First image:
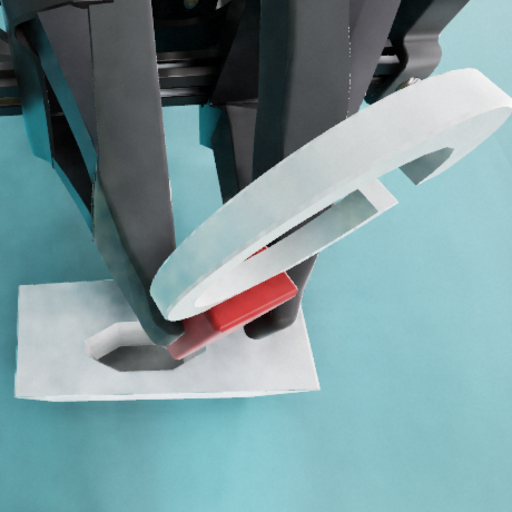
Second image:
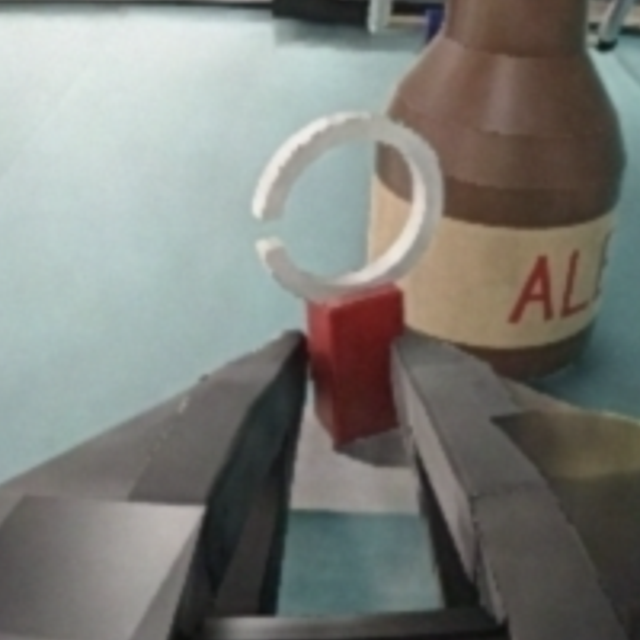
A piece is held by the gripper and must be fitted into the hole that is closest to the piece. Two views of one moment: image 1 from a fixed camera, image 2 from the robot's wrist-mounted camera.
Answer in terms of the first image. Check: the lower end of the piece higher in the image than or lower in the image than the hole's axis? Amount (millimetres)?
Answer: 2.8 mm higher
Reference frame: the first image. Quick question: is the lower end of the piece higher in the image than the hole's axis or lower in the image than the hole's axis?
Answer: higher
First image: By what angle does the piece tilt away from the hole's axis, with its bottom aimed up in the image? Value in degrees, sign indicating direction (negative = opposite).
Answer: 0
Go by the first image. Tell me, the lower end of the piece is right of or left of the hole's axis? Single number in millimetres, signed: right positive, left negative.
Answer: 9.6
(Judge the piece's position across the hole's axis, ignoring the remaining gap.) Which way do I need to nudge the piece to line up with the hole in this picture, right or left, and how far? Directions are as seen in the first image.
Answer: Left, 9.6 mm
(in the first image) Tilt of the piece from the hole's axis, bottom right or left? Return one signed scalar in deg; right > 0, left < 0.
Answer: -5
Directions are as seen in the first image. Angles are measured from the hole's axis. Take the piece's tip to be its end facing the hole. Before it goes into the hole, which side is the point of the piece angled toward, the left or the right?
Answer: It's angled toward the left.
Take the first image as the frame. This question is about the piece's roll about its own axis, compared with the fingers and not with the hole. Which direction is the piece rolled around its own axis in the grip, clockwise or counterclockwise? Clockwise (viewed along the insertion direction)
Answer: counterclockwise
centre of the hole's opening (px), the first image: (143, 345)
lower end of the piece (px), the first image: (188, 325)
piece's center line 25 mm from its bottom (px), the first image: (230, 287)
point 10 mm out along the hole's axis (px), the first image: (145, 337)
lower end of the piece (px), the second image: (360, 422)
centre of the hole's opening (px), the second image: (409, 447)
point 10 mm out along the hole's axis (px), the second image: (414, 405)
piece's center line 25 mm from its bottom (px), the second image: (354, 303)
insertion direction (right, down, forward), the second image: [-0.07, 0.90, 0.43]
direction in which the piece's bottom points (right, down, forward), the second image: [0.02, 0.90, 0.44]
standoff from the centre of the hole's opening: 7.7 mm
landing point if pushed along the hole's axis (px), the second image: (358, 454)
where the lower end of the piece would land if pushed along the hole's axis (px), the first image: (183, 333)
